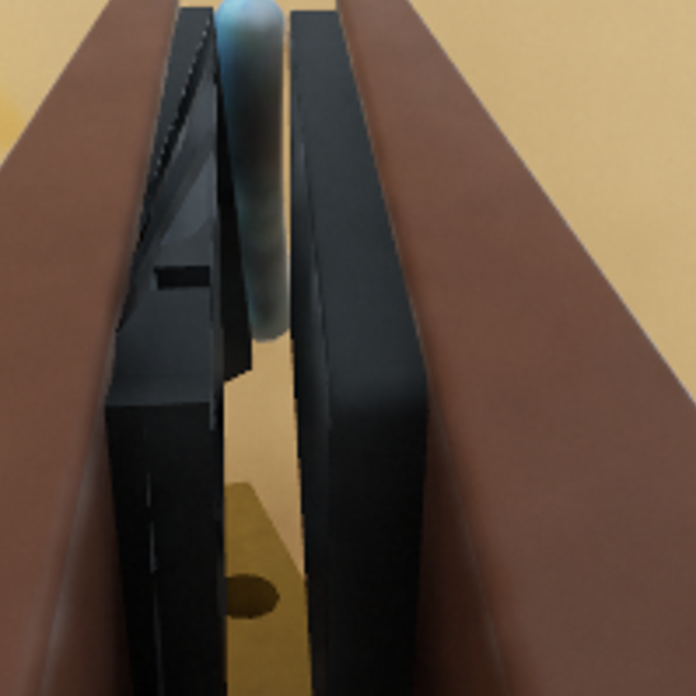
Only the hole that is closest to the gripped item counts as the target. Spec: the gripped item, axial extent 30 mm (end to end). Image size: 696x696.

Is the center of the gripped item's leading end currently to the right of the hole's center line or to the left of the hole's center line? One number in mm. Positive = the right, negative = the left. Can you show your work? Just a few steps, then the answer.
Leading end at [265, 329], hole at [244, 595]
Gap along the axis ≈ 25.3 mm
Pushed straight in, it lands at [243, 610]
Its miss has a component of 0.3 px to the left
Scale that way ≈ 11.71 px/mm
Offset = 0.3 / 11.71 = 0.0 mm
Answer: 0.0
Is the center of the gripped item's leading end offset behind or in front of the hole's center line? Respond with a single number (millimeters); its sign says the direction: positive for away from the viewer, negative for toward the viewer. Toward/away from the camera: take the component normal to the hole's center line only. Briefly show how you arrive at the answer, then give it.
Leading end at [265, 329], hole at [244, 595]
Gap along the axis ≈ 25.3 mm
Pushed straight in, it lands at [243, 610]
Its miss has a component of 14.4 px toward the viewer
Scale that way ≈ 8.1 px/mm
Offset = 14.4 / 8.1 = 1.8 mm
Answer: -1.8
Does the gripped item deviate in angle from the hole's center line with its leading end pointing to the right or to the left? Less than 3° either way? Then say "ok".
Right
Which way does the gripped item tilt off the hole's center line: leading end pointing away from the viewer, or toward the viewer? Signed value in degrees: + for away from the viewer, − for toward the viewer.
22
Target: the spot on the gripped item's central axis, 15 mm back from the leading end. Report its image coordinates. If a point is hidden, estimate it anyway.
[257, 183]
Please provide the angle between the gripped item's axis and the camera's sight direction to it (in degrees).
44
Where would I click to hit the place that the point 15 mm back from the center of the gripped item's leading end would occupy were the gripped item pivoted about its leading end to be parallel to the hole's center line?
[280, 149]
